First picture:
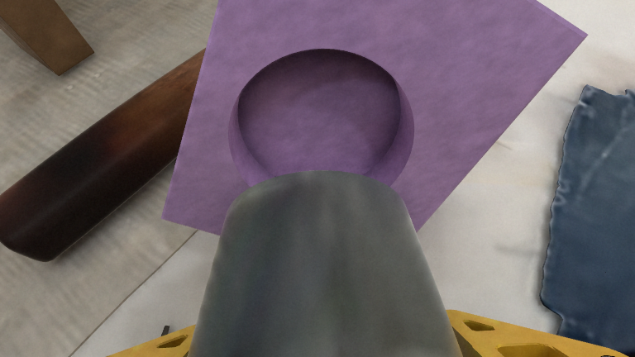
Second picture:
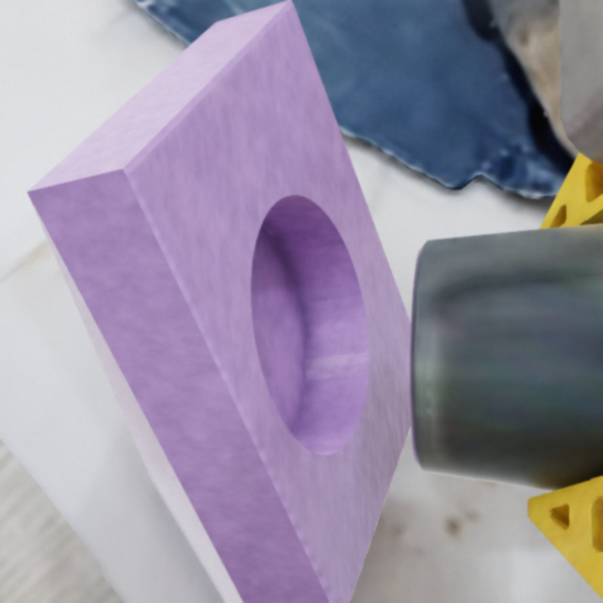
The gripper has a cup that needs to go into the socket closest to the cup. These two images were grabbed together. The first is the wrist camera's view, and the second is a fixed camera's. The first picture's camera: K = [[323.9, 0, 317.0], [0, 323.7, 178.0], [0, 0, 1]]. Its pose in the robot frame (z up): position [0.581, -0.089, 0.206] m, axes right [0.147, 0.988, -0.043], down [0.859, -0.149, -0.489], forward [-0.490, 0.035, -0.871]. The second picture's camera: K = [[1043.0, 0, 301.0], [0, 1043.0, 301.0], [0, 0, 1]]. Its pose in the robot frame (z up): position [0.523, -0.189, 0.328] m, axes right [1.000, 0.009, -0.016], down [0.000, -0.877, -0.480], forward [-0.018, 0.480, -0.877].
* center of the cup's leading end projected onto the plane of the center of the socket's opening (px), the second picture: [343, 364]
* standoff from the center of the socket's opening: 18.9 mm

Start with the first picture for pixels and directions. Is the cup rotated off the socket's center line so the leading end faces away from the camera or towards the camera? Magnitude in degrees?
17° towards

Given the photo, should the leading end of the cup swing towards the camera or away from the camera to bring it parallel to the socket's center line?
away
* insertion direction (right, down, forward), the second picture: [-0.89, 0.14, 0.44]
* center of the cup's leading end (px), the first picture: [316, 221]
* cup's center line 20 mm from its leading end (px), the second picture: [510, 357]
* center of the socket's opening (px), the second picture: [316, 323]

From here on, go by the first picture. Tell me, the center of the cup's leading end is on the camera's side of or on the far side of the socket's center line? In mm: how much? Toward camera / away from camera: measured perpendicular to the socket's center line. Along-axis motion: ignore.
14.9 mm to the far side
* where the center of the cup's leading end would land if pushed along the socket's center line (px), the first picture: [314, 184]
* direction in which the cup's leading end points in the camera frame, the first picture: [-0.04, -0.79, 0.61]
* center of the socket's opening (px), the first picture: [321, 145]
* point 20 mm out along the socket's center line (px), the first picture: [325, 181]
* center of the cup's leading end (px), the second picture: [419, 355]
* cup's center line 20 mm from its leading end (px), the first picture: [320, 289]
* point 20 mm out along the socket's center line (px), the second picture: [399, 311]

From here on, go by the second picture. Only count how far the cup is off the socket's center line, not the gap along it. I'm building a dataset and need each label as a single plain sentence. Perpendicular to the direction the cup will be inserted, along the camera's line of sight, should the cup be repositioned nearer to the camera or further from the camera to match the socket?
It should be repositioned nearer to the camera.

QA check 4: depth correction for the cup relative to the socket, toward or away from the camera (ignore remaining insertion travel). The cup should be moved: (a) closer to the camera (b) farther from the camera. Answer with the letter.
a
